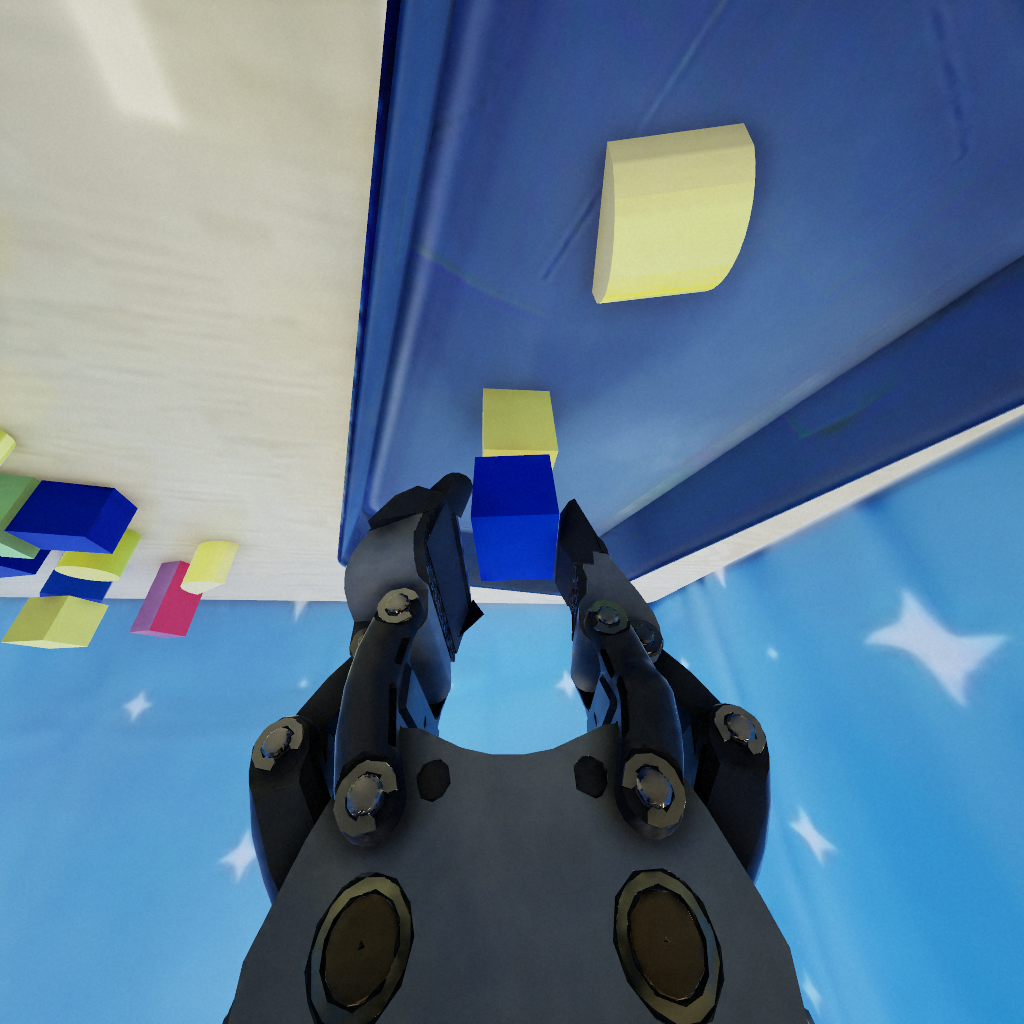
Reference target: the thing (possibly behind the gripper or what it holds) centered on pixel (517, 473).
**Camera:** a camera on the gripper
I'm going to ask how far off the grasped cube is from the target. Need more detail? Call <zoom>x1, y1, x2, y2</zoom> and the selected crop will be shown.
<zoom>440, 400, 640, 600</zoom>
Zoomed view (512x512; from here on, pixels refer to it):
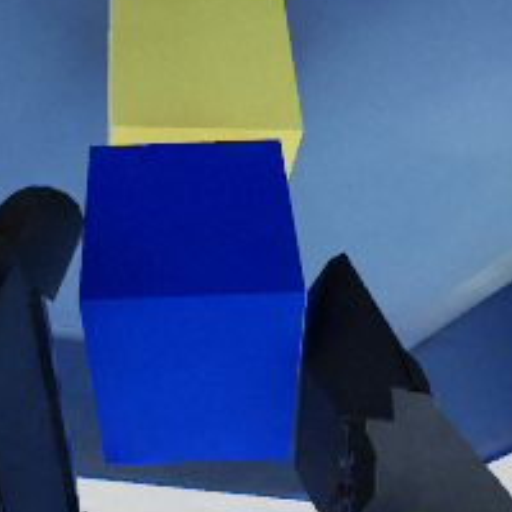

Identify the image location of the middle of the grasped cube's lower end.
(188, 233)

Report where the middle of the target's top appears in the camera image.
(199, 187)

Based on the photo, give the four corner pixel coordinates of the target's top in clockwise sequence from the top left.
(112, 125), (304, 130), (271, 237), (109, 235)

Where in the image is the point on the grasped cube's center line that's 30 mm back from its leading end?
(195, 387)

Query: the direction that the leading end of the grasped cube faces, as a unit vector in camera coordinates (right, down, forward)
[-0.03, -0.72, 0.69]

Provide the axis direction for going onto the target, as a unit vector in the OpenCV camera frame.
[-0.04, -0.87, 0.49]

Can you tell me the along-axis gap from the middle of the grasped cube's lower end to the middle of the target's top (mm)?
6.6 mm

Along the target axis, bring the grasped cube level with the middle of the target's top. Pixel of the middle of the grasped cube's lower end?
(186, 199)

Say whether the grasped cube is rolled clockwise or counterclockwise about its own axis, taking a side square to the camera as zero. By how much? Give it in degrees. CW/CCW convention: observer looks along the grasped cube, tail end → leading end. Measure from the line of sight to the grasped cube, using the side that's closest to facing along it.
0°

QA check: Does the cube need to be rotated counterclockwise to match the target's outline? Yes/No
No

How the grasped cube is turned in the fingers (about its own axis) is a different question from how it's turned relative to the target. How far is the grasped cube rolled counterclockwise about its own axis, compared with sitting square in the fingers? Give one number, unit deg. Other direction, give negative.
0

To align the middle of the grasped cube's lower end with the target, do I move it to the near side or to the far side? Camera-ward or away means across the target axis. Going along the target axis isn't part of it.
near side

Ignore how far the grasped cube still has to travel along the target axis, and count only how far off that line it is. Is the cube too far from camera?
Yes

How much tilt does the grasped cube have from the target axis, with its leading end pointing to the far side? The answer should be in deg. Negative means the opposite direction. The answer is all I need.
14
